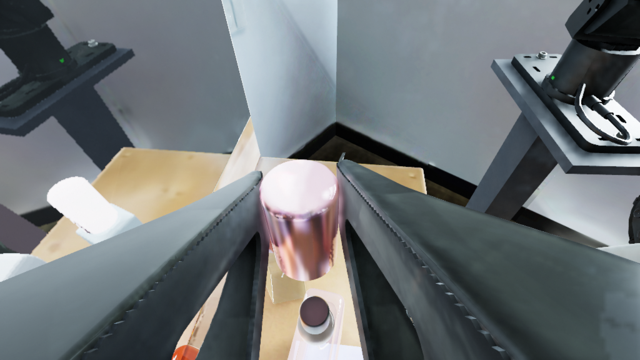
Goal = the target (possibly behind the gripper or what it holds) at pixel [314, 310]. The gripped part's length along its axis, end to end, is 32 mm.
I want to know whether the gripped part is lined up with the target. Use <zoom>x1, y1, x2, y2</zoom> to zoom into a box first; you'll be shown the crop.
<zoom>200, 100, 460, 360</zoom>
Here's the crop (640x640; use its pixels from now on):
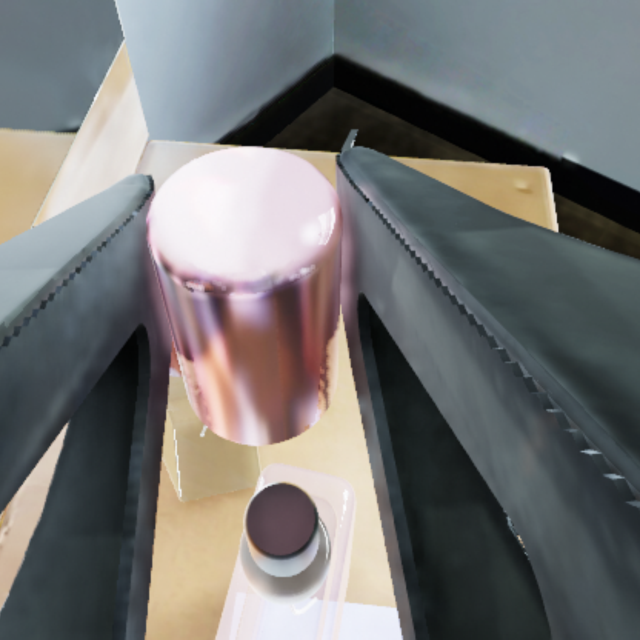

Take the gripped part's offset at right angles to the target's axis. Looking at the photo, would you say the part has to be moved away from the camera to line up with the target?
No

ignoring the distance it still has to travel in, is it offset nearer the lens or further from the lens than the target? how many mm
further from the lens, 7.3 mm

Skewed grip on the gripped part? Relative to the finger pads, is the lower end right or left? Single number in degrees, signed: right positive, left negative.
0.1

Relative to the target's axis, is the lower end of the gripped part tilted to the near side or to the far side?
near side

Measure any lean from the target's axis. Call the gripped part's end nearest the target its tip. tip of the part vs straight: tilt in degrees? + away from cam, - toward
-3.5°
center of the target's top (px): (281, 518)
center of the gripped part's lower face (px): (262, 374)
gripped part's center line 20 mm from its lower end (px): (250, 273)
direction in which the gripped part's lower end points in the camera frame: [0.03, 0.71, 0.70]
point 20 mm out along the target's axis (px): (274, 468)
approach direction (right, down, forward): [0.03, 0.67, 0.74]
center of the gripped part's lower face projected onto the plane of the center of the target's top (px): (274, 470)
